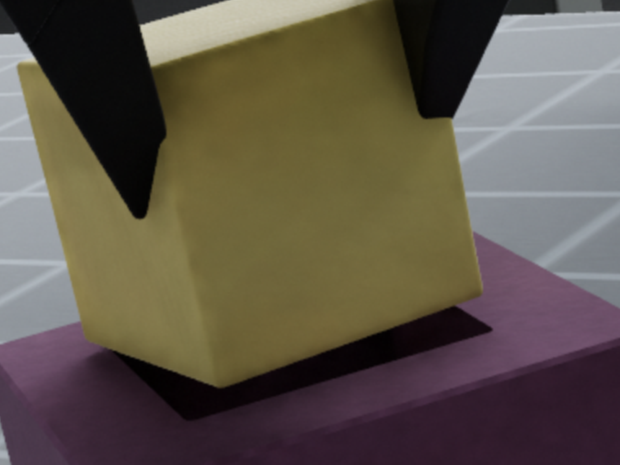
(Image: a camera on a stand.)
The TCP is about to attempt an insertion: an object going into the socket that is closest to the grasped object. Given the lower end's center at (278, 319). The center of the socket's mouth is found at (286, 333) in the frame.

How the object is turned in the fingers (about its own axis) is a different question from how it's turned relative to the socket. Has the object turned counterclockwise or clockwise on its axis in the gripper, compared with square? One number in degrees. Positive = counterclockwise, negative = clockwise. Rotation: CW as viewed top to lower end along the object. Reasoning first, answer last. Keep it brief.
Across its lower end, its midline runs from (145, 365) to (404, 276)
Square in the fingers, that would run from (134, 359) to (418, 281)
So it's rolled about 12° counterclockwise
Answer: +12
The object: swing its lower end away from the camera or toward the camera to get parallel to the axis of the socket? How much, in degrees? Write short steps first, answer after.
If it were straight, the object would be seen about 72° from end-on
It's seen about 75° from end-on
Its top leans 75 - 72 = 3° away from the camera, so its lower end points toward the camera
Answer: away, 3°
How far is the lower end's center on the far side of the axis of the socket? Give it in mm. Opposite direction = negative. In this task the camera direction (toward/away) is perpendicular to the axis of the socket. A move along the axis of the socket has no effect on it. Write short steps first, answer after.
Lower end at (278, 319), socket at (286, 333)
Gap along the axis ≈ 2.0 mm
Pushed straight in, it lands at (281, 336)
Its miss has a component of 1.0 px toward the camera
Scale that way ≈ 2.76 px/mm
Offset = 1.0 / 2.76 = 0.4 mm
Answer: -0.4
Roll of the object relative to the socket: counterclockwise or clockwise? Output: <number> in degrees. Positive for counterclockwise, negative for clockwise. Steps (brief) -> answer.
Across its lower end, its midline runs from (145, 365) to (404, 276)
Matched to the socket, that would run from (135, 360) to (416, 280)
So it's rolled about 10° counterclockwise
Answer: +10
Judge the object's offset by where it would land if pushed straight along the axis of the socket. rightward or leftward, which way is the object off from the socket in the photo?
leftward
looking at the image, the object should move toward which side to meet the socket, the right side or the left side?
the right side
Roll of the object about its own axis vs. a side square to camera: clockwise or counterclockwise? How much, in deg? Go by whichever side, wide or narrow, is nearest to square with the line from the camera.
counterclockwise, 25°
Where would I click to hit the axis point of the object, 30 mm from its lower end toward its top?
(224, 63)
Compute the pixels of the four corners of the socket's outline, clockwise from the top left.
(98, 337), (376, 256), (496, 330), (182, 423)
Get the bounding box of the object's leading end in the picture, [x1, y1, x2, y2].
[84, 257, 486, 392]
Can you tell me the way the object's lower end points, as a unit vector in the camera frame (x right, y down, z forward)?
[0.21, 0.93, 0.29]
